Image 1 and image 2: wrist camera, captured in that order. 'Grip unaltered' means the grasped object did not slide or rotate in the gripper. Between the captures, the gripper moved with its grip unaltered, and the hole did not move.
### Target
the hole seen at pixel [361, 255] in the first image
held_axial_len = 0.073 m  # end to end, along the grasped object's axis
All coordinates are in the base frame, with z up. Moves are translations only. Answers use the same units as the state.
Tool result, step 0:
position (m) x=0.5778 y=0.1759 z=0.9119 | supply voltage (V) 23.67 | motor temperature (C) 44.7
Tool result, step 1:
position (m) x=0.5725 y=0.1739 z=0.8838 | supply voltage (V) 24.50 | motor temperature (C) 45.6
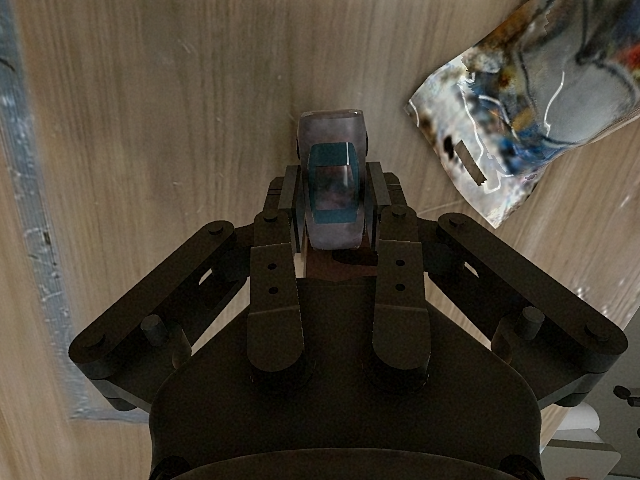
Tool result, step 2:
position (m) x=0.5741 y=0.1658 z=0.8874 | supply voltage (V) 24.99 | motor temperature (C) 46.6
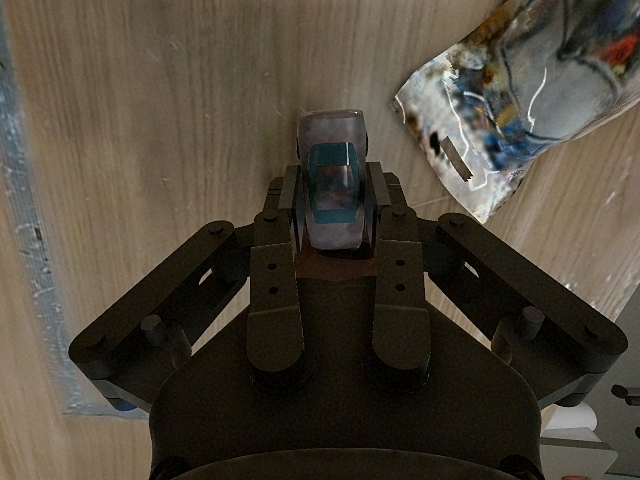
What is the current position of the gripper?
x=0.5741 y=0.1658 z=0.8874

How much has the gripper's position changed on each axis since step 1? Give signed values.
x=0.0016 y=-0.0081 z=0.0036
